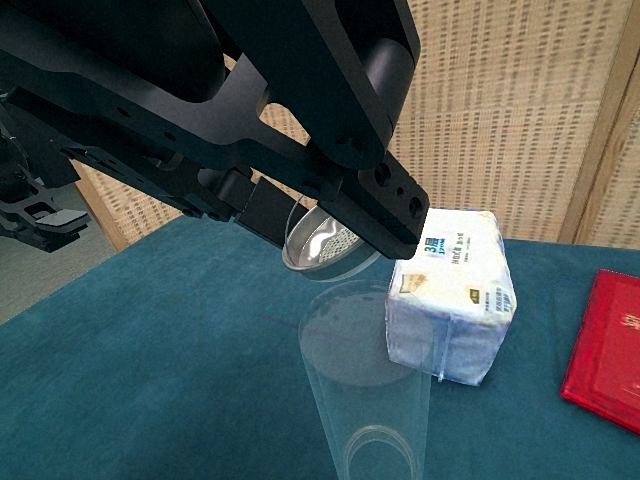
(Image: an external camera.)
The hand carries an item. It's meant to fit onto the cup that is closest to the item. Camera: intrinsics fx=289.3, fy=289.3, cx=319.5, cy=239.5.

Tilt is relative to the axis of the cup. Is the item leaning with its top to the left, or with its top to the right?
Top to the left
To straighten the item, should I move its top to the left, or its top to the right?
Top to the right
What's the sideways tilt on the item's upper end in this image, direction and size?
Left, 27°
